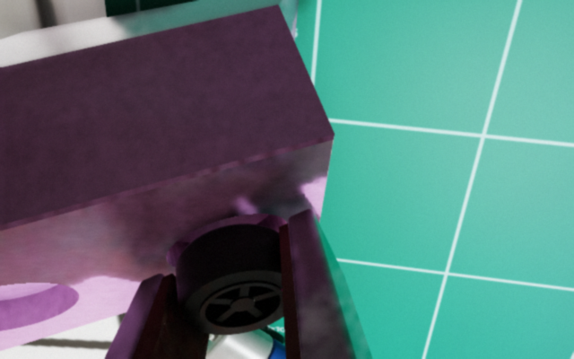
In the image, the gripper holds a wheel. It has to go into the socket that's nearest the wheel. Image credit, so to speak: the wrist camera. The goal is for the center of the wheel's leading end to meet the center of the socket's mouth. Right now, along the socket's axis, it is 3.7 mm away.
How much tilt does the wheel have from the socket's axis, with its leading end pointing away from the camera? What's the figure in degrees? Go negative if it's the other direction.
16
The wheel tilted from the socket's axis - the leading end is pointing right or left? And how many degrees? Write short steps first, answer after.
Leading end at [234, 259]
10 mm back along its center line: [241, 300]
If it were straight, that would be at [246, 304]
The difference has a component of 3.6 px left
At about 5.08 px/mm, that's 3.6 / 5.08 = 0.7 mm
Its rear end leans asin(0.7 / 10) = 4° that way, so its leading end points right
So: 4° right
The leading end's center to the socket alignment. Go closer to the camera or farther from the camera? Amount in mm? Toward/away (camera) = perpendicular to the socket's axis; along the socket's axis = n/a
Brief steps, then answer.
Leading end at [234, 259], socket at [228, 243]
Gap along the axis ≈ 3.7 mm
Pushed straight in, it lands at [229, 243]
Its miss has a component of 0.3 px closer to the camera
Scale that way ≈ 1.68 px/mm
Offset = 0.3 / 1.68 = 0.2 mm
So: 0.2 mm farther
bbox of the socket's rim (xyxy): [166, 213, 287, 269]
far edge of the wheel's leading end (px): [241, 289]
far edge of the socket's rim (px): [234, 263]
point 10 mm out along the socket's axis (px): [241, 287]
